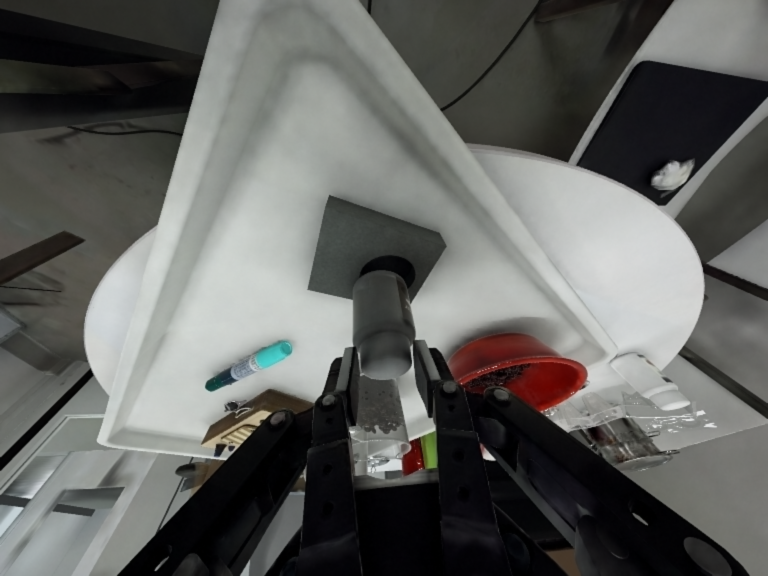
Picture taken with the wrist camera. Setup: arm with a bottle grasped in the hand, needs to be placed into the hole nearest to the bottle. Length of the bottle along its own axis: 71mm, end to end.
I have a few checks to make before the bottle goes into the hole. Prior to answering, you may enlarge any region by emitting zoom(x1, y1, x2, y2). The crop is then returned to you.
zoom(300, 230, 470, 400)
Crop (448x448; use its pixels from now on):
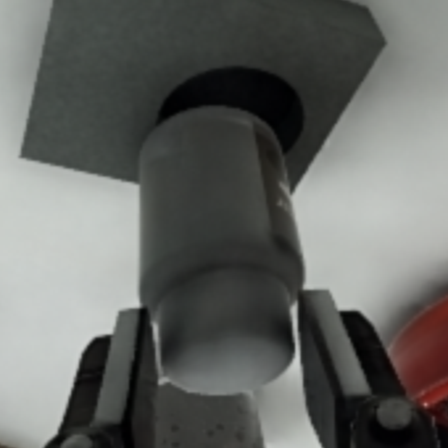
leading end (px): [209, 156]
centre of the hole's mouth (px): [230, 125]
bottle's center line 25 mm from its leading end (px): [215, 213]
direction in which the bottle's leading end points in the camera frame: [-0.08, -0.65, 0.75]
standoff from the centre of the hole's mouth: 0.9 mm
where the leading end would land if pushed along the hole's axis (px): [209, 154]
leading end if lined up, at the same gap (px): [230, 127]
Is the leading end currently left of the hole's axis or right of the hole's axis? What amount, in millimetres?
7.3 mm left
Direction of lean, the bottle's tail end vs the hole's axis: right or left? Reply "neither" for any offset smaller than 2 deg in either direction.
neither
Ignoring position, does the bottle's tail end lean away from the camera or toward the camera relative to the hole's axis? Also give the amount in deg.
0 deg
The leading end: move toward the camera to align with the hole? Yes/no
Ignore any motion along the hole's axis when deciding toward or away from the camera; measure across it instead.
yes
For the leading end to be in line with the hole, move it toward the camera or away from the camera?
toward
